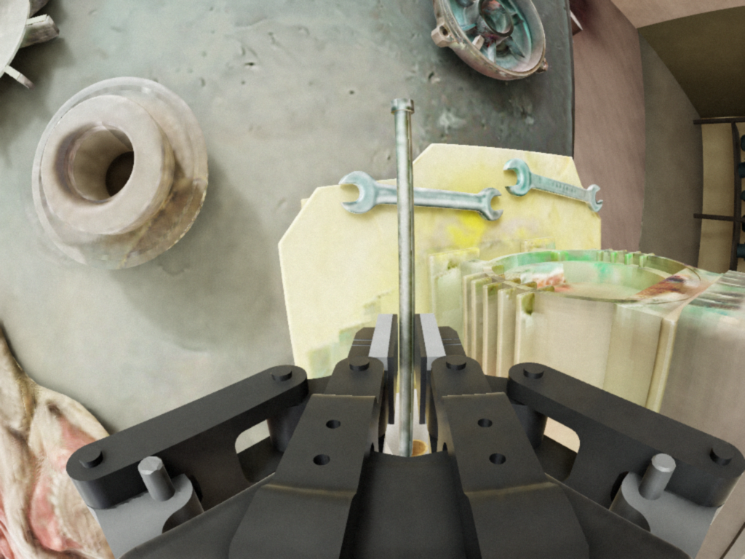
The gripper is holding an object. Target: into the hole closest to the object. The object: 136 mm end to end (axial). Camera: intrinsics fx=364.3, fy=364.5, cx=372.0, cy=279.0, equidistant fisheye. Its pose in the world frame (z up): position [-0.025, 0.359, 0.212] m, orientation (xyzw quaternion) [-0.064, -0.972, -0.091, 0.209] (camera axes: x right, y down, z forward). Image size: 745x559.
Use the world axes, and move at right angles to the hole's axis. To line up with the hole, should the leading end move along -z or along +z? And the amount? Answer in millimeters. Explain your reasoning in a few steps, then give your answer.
Move right ≈ 3.6 mm, along [-0.88, 0.00, 0.47]
Move to the far side ≈ 5.8 mm, along [-0.47, 0.00, -0.88]
z: 3.6 × 0.47 + 5.8 × -0.88 = -3.4 mm
=> -z, 3.4 mm
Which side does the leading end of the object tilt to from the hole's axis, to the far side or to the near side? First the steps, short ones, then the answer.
Leading end at (405, 453)
50 mm back along its center line: (406, 342)
If it were straight, that would be at (398, 345)
The difference has a component of 2.2 px to the far side
At about 1.04 px/mm, that's 2.2 / 1.04 = 2.1 mm
Its rear end leans asin(2.1 / 50) = 2° that way, so its leading end points to the near side
=> Near side
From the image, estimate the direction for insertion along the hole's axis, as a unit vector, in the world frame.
[0.00, 1.00, 0.00]
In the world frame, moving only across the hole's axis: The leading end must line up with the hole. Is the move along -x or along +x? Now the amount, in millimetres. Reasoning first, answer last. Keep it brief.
Move right ≈ 3.6 mm, along [-0.88, 0.00, 0.47]
Move to the far side ≈ 5.8 mm, along [-0.47, 0.00, -0.88]
x: 3.6 × -0.88 + 5.8 × -0.47 = -5.9 mm
=> -x, 5.9 mm
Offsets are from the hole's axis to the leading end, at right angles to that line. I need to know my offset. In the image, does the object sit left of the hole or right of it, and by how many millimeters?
Left of it, 3.6 mm
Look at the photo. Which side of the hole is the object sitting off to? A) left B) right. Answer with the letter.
A
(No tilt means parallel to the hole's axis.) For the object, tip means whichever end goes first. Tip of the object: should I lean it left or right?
Right.
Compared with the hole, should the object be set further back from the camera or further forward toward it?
Further back
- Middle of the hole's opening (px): (413, 447)
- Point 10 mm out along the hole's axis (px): (412, 429)
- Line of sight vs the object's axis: 53°
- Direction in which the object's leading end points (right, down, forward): [0.02, 0.99, 0.16]
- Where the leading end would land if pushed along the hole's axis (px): (405, 456)
